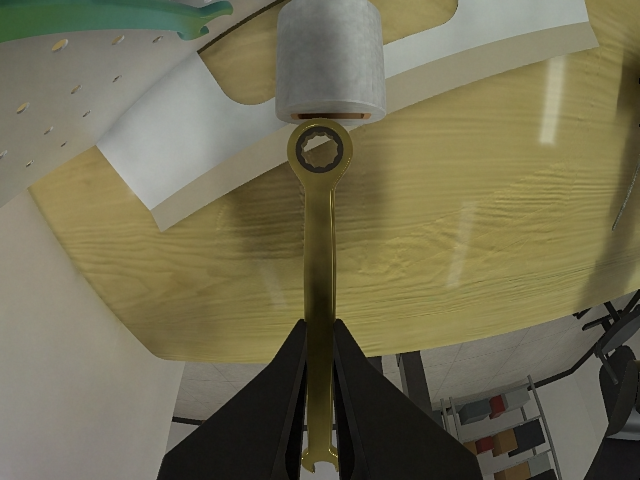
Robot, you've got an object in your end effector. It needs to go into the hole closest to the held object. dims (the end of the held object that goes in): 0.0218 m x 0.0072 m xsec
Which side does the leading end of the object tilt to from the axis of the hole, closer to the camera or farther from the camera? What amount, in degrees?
farther, 1°
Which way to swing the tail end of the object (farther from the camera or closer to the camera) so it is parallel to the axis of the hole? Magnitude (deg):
farther, 1°
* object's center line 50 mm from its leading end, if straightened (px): [321, 265]
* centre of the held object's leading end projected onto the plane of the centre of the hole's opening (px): [320, 114]
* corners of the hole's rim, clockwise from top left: [296, 113], [365, 113], [362, 118], [299, 119]
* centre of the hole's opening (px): [330, 116]
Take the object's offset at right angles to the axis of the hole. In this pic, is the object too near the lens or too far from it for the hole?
Too near
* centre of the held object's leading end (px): [320, 119]
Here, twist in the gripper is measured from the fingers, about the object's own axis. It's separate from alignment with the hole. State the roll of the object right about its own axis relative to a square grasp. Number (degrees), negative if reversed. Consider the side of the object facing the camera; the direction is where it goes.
-4
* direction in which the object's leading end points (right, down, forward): [0.00, -0.99, -0.16]
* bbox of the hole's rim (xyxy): [296, 113, 365, 119]
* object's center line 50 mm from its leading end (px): [319, 266]
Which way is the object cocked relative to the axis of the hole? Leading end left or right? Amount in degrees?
right, 1°
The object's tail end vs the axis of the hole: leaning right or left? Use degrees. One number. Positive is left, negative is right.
1
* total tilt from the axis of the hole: 1°
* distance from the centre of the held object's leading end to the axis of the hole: 4 mm
